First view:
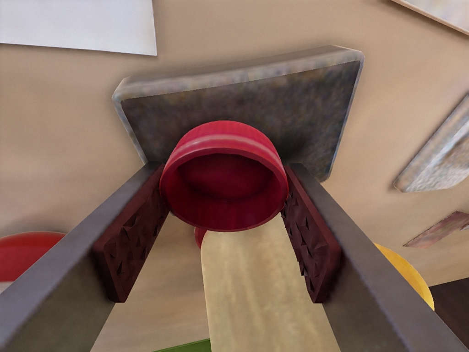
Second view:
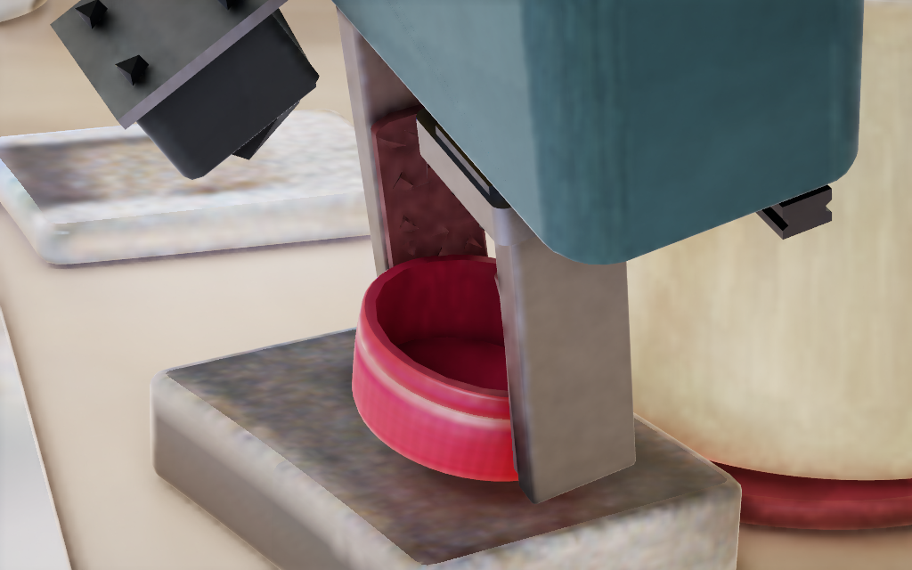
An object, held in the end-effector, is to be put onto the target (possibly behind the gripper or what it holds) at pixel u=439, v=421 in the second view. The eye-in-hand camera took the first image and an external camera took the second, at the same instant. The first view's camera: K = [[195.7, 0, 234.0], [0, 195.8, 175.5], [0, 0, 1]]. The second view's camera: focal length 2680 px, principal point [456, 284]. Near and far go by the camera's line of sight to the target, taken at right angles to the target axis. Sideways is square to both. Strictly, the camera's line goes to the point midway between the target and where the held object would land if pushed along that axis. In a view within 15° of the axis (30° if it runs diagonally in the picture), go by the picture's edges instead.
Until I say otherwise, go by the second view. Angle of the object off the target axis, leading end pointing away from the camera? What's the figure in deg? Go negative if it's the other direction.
10
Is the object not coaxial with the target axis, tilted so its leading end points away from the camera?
Yes
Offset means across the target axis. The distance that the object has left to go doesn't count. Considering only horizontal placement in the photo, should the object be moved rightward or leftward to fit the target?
It should be moved leftward.
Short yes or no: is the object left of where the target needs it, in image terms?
No
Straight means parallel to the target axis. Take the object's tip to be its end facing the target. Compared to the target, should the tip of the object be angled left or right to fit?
Right.
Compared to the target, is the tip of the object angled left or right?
Left.
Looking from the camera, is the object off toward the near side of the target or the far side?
Near side
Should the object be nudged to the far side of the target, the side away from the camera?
Yes
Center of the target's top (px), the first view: [252, 153]
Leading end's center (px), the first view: [226, 164]
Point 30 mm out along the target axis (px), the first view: [280, 205]
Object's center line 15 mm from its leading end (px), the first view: [224, 194]
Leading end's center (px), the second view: [471, 412]
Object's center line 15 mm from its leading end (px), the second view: [488, 335]
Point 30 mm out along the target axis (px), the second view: [444, 251]
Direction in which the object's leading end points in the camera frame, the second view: [-0.18, 0.84, 0.52]
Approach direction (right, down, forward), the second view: [-0.03, 0.93, 0.36]
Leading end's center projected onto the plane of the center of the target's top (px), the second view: [469, 452]
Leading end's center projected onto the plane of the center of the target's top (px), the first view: [223, 154]
